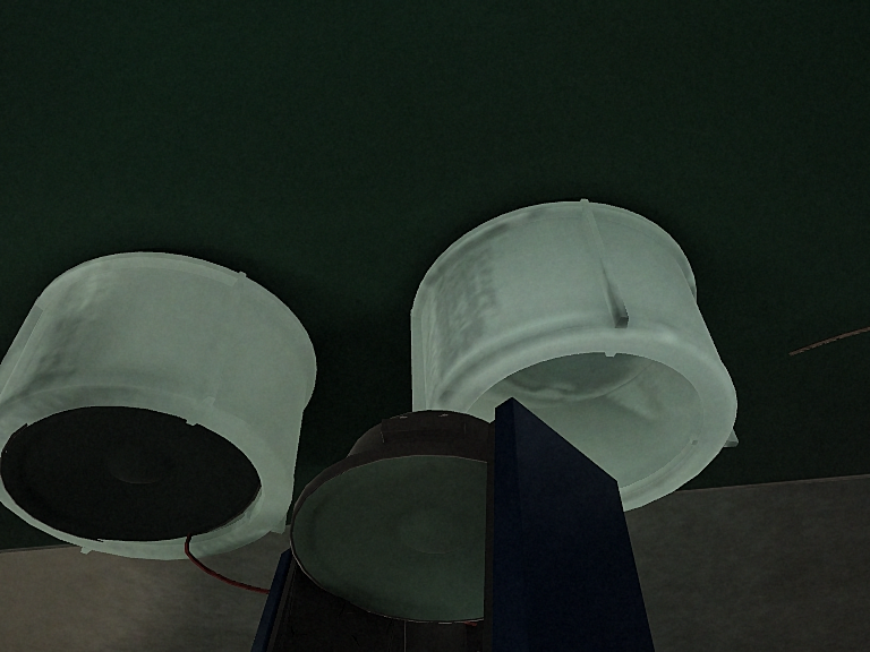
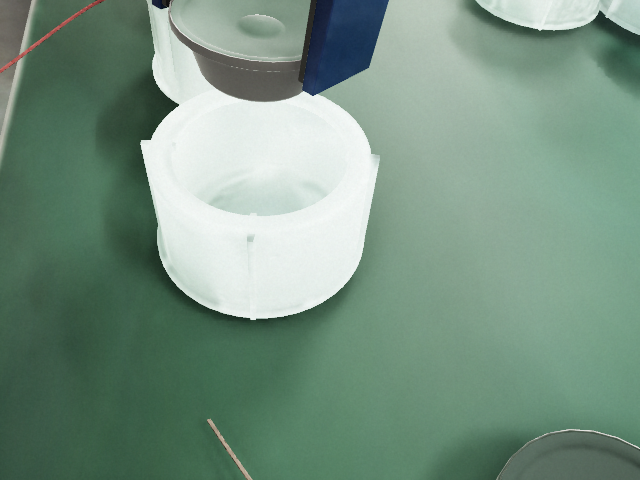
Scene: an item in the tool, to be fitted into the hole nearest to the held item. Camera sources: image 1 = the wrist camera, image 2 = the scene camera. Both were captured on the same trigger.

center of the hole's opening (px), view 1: (579,440)
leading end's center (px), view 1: (437,463)
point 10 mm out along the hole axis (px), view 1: (588,482)
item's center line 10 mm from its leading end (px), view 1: (435,505)
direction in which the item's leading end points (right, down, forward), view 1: [0.03, -0.63, 0.77]
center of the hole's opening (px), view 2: (261,148)
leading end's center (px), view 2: (257,74)
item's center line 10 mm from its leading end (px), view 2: (259,45)
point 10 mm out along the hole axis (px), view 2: (260,120)
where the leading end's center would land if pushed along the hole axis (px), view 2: (257,85)
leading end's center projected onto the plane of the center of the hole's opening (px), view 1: (436,446)
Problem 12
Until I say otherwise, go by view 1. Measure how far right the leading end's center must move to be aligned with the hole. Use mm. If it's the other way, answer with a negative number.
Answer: 28.6
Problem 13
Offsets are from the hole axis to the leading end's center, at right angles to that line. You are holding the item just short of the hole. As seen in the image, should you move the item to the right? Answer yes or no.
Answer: Yes
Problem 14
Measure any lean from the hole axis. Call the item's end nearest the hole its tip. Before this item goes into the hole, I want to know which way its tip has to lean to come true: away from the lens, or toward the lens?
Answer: Toward the lens
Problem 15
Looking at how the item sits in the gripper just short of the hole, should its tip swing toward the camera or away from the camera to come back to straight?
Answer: Its tip should swing 5° toward the camera.
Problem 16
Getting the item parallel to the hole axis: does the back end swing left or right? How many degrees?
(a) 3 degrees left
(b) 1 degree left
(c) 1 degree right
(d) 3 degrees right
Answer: d
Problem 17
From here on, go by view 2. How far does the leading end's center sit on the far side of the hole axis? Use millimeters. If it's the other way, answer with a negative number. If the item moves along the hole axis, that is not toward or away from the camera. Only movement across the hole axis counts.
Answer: 28.9
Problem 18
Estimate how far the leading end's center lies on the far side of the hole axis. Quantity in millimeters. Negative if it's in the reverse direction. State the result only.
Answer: 28.9
